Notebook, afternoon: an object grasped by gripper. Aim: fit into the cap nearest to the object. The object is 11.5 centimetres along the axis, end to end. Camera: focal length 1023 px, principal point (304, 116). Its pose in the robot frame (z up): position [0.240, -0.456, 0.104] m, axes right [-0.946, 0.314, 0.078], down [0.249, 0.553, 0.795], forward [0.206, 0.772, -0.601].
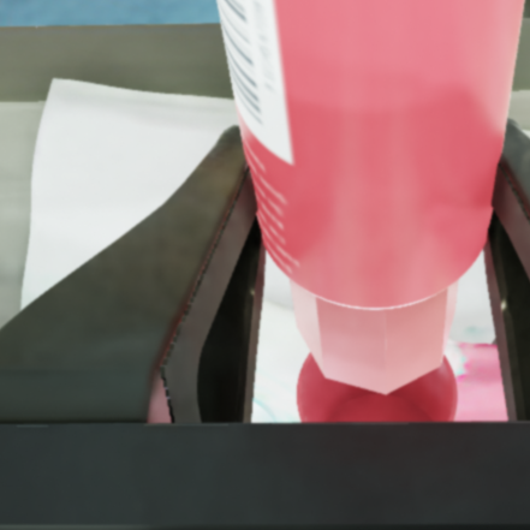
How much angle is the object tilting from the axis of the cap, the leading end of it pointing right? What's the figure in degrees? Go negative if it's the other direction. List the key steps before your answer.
Leading end at (375, 319)
50 mm back along its center line: (372, 153)
If it were straight, that would be at (367, 151)
The difference has a component of 4.3 px right
At about 7.08 px/mm, that's 4.3 / 7.08 = 0.6 mm
Its back end leans asin(0.6 / 50) = 1° that way, so its leading end points left
So: -1
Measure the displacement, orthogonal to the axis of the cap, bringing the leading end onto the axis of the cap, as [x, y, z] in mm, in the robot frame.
[0.4, 0.0, -3.2]
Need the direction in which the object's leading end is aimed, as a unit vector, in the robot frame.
[0.25, 0.97, 0.03]
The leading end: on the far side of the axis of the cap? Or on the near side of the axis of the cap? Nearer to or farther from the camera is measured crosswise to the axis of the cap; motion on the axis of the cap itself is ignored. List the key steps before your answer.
Leading end at (375, 319), cap at (376, 391)
Gap along the axis ≈ 37.7 mm
Pushed straight in, it lands at (380, 405)
Its miss has a component of 14.6 px to the near side
Scale that way ≈ 4.55 px/mm
Offset = 14.6 / 4.55 = 3.2 mm
So: near side
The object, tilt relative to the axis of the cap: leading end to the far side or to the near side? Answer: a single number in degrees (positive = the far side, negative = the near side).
0
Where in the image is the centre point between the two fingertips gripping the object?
(371, 151)
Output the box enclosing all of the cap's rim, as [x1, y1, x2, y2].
[301, 323, 452, 465]
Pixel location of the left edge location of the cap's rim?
(300, 394)
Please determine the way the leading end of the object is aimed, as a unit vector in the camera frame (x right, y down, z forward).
[0.06, 0.62, 0.78]
